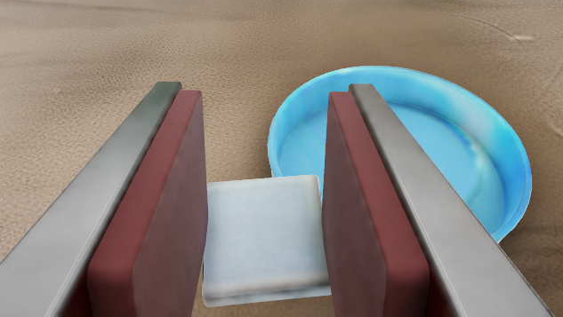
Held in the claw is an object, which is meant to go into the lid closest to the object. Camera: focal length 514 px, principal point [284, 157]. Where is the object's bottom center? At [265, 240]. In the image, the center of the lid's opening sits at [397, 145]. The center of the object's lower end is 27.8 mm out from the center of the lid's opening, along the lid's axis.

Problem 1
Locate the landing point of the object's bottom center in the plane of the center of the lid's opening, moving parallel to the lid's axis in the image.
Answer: [266, 316]
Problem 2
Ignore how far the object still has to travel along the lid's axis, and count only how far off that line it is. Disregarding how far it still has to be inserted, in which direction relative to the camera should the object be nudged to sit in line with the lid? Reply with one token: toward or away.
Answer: away
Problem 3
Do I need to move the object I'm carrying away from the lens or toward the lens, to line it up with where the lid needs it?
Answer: I need to move it away from the lens.
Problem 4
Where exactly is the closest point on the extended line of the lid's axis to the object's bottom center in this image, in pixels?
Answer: [421, 60]
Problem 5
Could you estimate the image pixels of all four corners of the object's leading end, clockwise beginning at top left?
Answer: [206, 189], [316, 184], [335, 299], [203, 308]
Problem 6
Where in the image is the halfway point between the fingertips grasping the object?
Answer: [265, 162]
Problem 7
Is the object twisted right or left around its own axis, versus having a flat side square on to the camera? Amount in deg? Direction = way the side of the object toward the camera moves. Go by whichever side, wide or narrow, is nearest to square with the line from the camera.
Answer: 3 deg right
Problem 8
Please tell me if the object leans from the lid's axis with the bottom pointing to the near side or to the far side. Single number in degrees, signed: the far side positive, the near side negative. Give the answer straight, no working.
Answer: 0
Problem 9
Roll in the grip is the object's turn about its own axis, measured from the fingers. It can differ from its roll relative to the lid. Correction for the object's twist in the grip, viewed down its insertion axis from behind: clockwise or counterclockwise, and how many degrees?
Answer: Clockwise 4°
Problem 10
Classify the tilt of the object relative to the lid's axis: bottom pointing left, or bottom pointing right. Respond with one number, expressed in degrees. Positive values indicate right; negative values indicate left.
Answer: 0
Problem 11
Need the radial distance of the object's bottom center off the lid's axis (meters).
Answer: 0.0580
